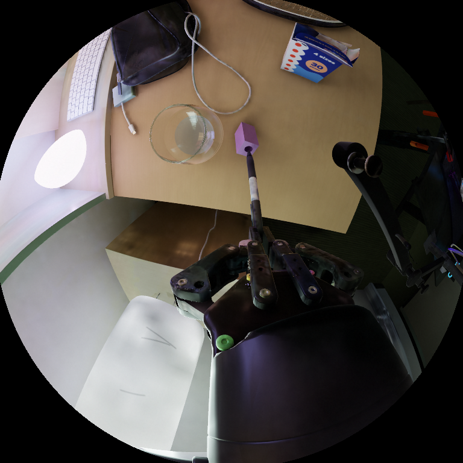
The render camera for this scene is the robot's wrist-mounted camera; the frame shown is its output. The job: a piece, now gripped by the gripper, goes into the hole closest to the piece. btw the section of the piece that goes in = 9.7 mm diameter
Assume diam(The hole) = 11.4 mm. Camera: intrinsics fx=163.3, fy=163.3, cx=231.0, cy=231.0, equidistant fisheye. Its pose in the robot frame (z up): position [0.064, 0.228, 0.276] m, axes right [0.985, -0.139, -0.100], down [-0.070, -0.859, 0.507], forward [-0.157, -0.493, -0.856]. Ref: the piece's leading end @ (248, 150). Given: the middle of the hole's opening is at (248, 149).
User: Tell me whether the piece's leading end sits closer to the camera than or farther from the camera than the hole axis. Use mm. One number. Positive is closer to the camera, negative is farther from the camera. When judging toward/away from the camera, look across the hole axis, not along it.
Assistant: 0

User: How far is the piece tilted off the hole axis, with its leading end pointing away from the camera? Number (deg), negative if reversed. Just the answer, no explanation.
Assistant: -2

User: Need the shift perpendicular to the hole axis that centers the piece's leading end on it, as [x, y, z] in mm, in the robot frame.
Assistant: [0.2, 0.2, 0.2]

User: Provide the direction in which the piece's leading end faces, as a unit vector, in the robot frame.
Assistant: [-0.03, 0.66, -0.75]

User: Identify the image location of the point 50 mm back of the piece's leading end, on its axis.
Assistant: (252, 178)

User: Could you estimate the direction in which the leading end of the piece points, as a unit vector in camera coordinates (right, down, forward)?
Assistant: [-0.04, -0.95, 0.32]

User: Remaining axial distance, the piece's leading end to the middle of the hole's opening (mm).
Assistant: 2 mm

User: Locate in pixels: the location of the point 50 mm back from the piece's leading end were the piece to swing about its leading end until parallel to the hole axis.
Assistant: (252, 177)

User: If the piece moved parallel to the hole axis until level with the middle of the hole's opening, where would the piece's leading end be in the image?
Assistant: (248, 149)

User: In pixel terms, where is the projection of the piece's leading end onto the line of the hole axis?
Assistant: (248, 150)
